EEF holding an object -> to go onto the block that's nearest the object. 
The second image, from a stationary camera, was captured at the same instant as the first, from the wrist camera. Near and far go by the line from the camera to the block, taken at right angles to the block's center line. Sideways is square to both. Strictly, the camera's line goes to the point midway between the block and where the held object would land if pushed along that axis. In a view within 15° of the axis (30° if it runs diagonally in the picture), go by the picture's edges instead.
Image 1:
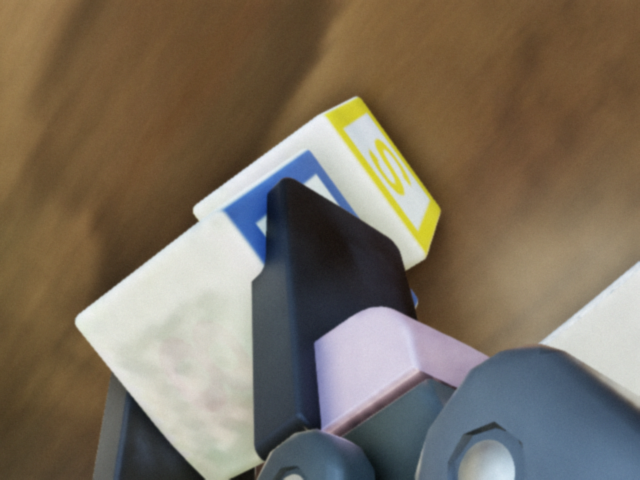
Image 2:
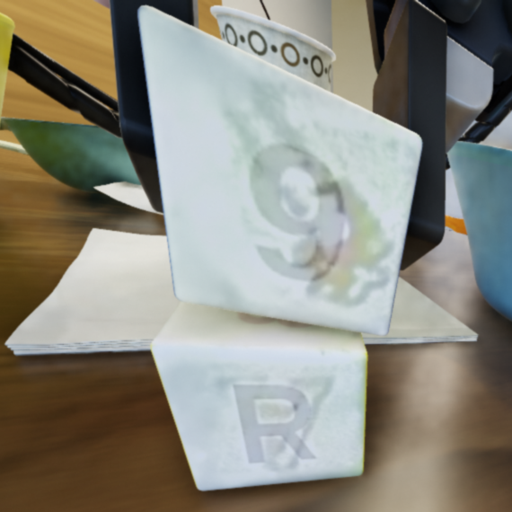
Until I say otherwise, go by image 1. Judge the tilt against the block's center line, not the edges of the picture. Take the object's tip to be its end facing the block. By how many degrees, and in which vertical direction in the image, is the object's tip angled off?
5.2° up
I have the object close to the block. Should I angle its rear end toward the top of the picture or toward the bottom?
Top
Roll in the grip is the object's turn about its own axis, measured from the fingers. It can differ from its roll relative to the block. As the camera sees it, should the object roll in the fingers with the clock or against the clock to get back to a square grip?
against the clock
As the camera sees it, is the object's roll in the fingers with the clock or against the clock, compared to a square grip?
with the clock
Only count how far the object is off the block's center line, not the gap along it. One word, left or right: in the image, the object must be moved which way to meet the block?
right
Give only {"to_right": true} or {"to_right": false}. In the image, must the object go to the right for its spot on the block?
{"to_right": true}
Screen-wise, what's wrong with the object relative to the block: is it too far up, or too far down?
It's too far down on the screen.
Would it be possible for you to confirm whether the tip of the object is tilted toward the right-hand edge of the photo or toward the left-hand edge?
It is tilted toward the right-hand edge.
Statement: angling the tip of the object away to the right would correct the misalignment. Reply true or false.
false
